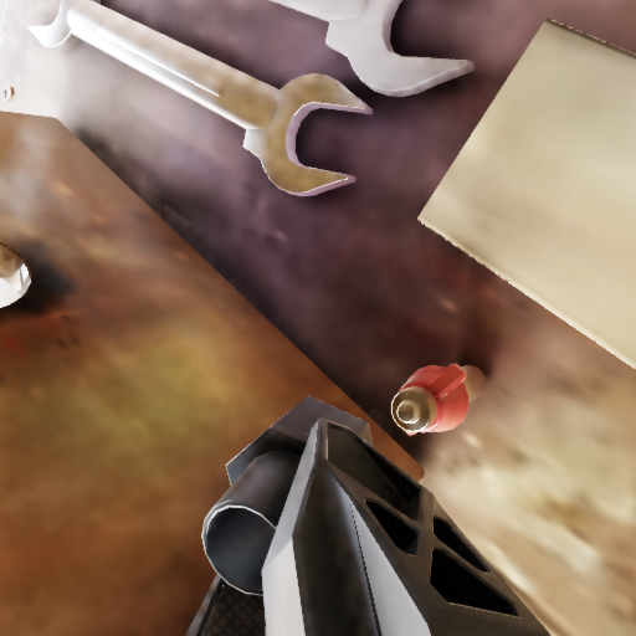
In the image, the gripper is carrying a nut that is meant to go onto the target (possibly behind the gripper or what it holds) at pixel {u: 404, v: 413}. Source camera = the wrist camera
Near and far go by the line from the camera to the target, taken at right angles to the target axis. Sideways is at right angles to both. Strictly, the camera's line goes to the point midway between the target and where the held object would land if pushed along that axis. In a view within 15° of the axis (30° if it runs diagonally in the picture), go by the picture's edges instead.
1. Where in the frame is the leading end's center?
(322, 456)
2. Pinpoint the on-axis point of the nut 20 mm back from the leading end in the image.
(276, 511)
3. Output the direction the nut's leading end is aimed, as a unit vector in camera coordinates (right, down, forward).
[0.37, -0.19, 0.91]
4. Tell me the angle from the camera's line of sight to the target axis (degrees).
26.7
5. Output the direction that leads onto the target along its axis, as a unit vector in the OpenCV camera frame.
[0.55, -0.04, 0.84]
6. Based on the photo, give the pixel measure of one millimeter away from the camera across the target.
3.7
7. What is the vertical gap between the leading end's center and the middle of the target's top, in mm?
31.8
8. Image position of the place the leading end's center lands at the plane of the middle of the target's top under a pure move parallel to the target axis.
(392, 421)
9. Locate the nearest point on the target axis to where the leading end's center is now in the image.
(337, 447)
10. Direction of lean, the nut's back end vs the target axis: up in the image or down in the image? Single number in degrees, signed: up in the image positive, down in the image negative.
-12.8
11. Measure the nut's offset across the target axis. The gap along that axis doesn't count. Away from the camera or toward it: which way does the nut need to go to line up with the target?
toward
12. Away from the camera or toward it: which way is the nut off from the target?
away
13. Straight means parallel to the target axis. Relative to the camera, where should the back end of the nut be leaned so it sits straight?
Away from the camera
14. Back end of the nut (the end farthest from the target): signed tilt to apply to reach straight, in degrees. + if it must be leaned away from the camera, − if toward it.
5.0°
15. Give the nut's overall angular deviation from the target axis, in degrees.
13.7
